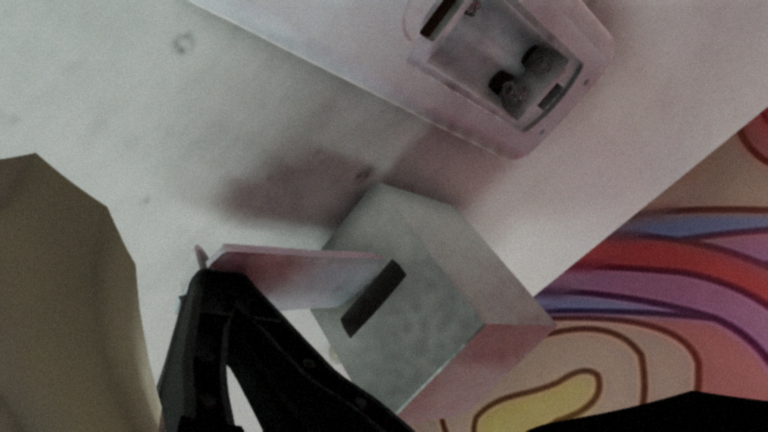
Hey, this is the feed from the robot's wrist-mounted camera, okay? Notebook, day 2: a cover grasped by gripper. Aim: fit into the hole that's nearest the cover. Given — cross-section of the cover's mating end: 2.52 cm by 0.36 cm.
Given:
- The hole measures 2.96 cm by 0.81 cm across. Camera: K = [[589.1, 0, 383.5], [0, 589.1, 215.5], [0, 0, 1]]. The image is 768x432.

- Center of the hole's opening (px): (371, 299)
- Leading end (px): (364, 281)
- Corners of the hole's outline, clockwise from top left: (393, 257), (407, 276), (350, 339), (339, 320)
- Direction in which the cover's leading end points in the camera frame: [0.63, 0.09, 0.77]
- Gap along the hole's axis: 1.6 mm
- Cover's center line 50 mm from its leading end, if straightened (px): (237, 268)
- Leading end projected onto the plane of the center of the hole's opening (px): (368, 281)
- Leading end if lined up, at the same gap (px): (368, 298)

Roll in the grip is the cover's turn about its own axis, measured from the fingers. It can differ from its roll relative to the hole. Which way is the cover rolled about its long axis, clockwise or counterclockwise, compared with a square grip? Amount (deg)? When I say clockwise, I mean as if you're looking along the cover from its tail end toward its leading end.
Clockwise, 5°

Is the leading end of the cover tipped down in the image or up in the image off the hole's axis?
Up

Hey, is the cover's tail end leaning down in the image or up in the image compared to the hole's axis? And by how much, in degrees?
Down, 4°

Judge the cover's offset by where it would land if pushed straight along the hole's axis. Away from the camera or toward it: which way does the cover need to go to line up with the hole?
toward

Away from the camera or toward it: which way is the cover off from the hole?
away

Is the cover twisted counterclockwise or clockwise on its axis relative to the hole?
Clockwise

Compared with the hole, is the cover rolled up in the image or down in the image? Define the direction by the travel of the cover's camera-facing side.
Down
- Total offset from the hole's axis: 5.7 mm
